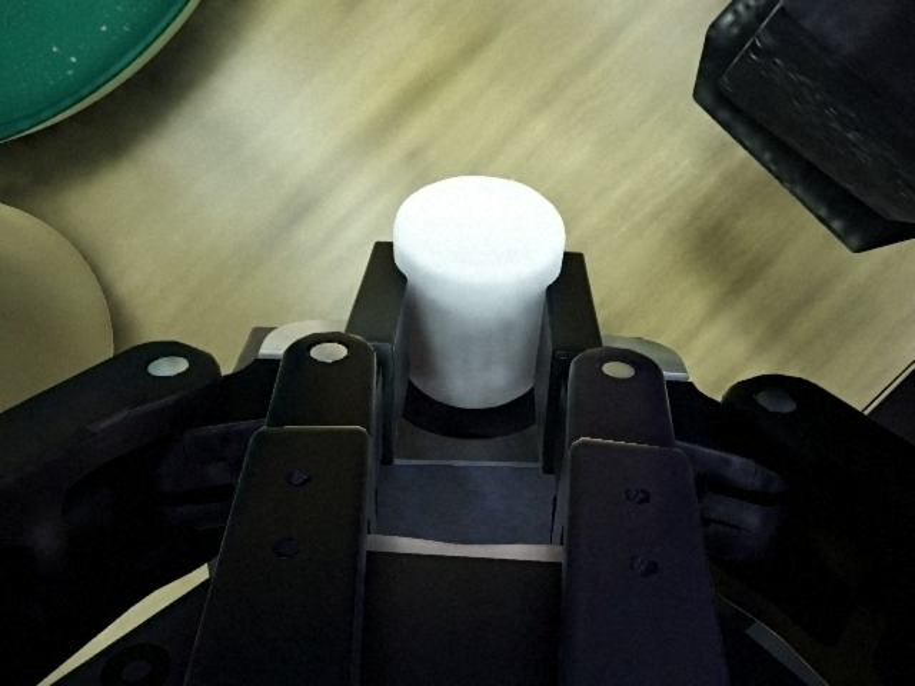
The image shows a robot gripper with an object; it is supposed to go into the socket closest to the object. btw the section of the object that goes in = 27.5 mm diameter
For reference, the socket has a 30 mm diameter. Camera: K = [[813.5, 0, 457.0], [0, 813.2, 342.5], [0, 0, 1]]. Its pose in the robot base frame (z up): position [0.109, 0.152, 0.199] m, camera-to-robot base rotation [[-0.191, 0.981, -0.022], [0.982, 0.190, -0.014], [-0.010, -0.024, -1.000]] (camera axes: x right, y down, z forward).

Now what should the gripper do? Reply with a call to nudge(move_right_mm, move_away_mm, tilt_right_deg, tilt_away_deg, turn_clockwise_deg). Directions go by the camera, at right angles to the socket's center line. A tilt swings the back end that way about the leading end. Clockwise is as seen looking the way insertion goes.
nudge(-0.2, -4.6, 0, 16, 0)

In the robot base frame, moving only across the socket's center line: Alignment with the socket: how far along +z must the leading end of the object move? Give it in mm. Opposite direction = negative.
4.0

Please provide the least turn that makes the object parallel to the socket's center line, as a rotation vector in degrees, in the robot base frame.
[2, -16, 0]

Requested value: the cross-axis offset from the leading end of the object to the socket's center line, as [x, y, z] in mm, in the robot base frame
[2.3, 0.1, 4.0]

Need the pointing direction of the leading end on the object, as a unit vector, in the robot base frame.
[0.69, 0.10, -0.72]

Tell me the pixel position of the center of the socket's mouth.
[469, 392]

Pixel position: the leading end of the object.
[472, 360]

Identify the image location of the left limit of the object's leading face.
[402, 356]

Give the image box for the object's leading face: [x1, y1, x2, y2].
[401, 313, 542, 413]

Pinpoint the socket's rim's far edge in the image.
[471, 352]

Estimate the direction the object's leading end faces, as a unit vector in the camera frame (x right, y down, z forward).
[-0.02, 0.71, 0.70]

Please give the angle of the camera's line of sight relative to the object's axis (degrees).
44

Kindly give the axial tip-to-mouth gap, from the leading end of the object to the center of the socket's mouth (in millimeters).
4.2

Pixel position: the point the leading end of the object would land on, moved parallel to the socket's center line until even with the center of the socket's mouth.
[471, 379]
